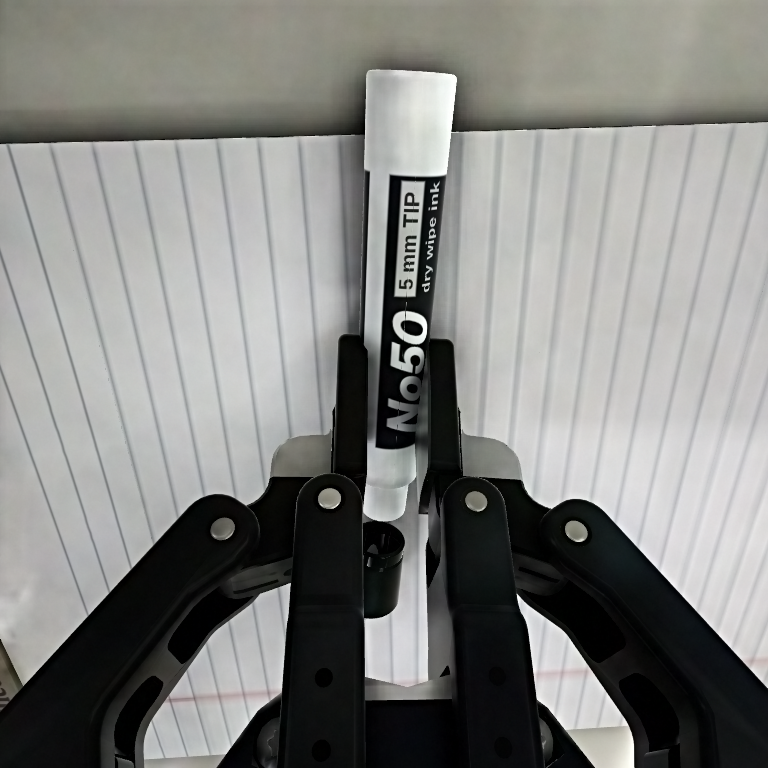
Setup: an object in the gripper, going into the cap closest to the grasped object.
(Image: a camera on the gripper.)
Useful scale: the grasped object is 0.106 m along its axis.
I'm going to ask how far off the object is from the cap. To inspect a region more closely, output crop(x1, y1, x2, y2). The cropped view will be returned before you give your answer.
crop(220, 330, 490, 600)
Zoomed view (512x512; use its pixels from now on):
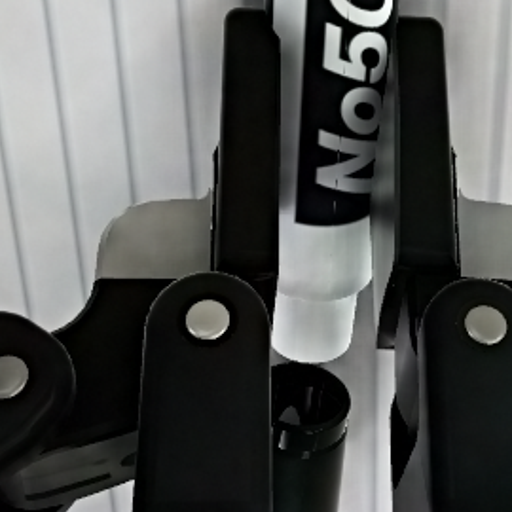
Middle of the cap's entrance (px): [300, 394]
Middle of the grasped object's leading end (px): [309, 335]
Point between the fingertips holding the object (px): [324, 61]
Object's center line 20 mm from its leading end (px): [317, 220]
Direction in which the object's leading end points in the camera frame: [-0.05, 0.89, 0.45]
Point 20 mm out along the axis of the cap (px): [317, 286]
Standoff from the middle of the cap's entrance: 11 mm
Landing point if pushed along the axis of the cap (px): [300, 392]
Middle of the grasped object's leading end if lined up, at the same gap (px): [309, 337]
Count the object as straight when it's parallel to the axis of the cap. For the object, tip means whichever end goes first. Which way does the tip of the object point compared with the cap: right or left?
Right
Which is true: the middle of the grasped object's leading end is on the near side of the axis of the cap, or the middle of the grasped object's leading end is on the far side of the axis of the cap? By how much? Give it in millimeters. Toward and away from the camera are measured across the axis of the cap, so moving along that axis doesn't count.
0 mm
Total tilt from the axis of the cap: 4 deg
